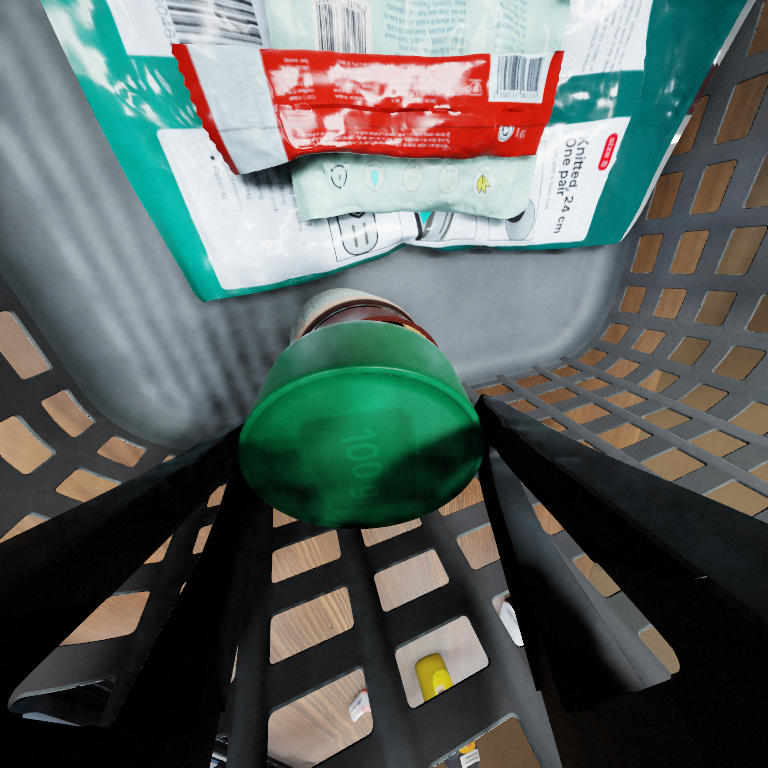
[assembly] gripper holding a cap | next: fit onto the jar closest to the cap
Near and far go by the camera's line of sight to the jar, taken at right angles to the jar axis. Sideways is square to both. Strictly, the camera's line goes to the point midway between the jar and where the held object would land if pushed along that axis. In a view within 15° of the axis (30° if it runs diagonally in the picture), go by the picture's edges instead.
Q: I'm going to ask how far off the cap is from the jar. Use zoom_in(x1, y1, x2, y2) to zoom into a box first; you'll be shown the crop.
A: zoom_in(130, 200, 530, 600)
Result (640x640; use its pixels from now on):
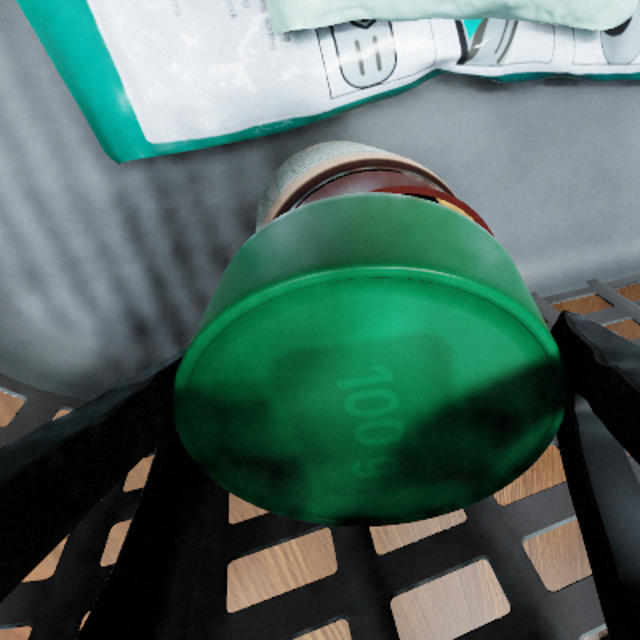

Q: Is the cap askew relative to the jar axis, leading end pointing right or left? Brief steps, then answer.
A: Leading end at (375, 338)
20 mm back along its center line: (377, 412)
If it were straight, that would be at (404, 394)
The difference has a component of 32.9 px left
At about 5.66 px/mm, that's 32.9 / 5.66 = 5.8 mm
Its back end leans asin(5.8 / 20) = 17° that way, so its leading end points right
Final answer: Right

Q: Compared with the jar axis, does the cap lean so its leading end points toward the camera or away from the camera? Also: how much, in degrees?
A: 3° toward

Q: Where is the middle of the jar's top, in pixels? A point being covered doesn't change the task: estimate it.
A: (399, 306)

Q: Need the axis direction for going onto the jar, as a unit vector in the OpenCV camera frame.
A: [-0.32, -0.40, 0.86]

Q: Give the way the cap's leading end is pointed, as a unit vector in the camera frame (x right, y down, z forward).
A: [-0.08, -0.57, 0.82]

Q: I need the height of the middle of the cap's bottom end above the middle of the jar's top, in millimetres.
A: 12.0

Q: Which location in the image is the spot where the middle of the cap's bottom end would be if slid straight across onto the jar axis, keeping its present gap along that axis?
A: (415, 329)
